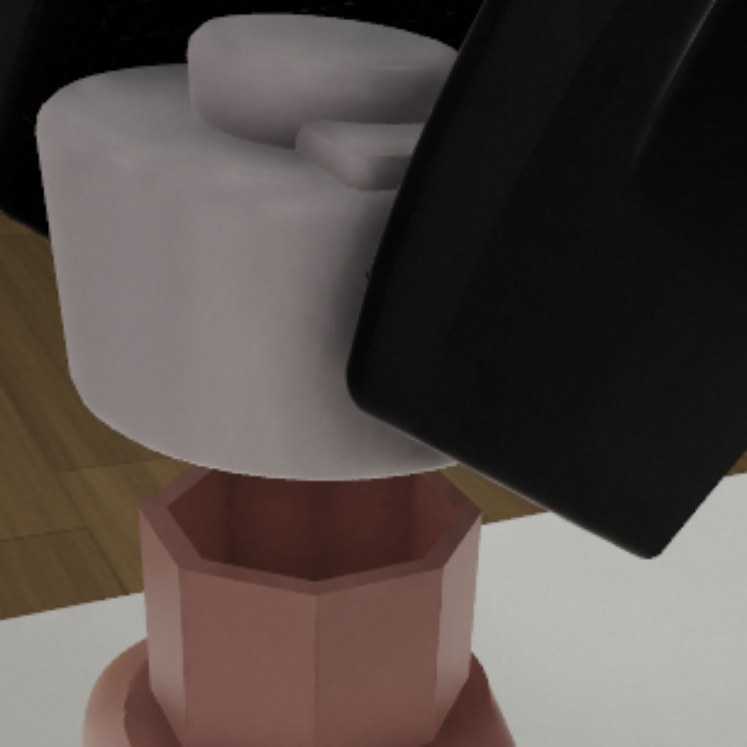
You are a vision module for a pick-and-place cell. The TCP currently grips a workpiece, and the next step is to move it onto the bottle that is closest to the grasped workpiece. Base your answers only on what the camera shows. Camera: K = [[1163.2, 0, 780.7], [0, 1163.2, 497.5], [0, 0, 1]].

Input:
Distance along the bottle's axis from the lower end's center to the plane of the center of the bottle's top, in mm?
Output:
11.1 mm

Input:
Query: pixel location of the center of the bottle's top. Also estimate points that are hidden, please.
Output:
(316, 508)

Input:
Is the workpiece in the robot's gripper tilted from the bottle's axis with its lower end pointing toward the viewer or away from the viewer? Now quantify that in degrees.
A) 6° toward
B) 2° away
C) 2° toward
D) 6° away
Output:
B

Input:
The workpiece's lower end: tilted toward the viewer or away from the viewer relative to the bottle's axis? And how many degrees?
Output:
away, 2°

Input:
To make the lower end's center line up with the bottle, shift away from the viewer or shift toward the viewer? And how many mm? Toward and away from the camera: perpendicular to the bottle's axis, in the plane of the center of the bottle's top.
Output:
away, 4.9 mm

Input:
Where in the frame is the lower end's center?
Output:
(334, 378)

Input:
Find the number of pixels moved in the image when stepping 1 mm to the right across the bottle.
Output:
16.9

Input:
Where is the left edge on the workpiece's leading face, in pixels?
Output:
(75, 373)

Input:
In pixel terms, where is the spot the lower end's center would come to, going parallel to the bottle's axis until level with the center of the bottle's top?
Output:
(330, 547)

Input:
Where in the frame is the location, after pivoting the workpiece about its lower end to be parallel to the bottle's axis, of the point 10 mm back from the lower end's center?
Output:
(337, 202)

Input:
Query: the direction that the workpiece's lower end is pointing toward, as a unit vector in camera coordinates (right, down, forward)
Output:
[-0.16, 0.86, 0.48]
